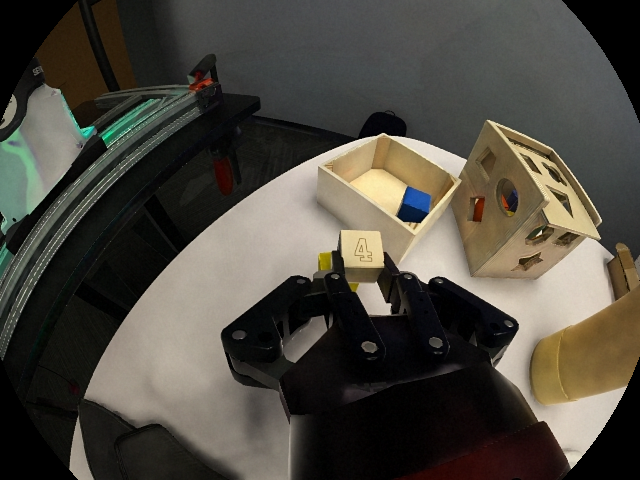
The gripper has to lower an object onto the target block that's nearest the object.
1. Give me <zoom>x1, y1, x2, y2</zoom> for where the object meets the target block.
<zoom>280, 200, 430, 350</zoom>
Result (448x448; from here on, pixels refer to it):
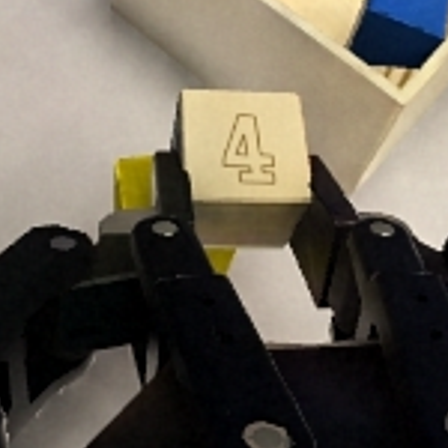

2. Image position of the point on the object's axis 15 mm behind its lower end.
(235, 170)

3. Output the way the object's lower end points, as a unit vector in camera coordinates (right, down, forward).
[-0.03, 0.54, 0.84]

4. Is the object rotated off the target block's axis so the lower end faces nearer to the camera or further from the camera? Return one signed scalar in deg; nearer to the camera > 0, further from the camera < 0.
-2

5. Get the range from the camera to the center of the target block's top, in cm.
19.0 cm

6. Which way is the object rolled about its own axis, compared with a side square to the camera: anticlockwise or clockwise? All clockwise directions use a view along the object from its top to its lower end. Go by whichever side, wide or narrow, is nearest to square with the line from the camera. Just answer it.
Anticlockwise

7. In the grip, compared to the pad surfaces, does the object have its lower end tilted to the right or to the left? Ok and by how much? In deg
0 degrees

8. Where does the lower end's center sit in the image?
(226, 198)

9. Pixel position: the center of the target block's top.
(177, 198)

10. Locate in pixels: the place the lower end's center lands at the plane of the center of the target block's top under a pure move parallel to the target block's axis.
(223, 208)

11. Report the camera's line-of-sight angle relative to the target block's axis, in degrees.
29

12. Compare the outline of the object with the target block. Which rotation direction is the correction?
Counterclockwise

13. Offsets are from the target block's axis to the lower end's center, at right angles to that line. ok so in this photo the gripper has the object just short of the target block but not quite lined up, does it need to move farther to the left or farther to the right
farther to the left

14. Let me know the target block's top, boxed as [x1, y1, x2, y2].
[114, 145, 243, 257]

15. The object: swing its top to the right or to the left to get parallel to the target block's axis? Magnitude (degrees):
1 degree left

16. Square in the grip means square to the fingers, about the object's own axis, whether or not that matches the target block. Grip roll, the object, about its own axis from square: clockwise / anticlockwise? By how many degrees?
0 degrees
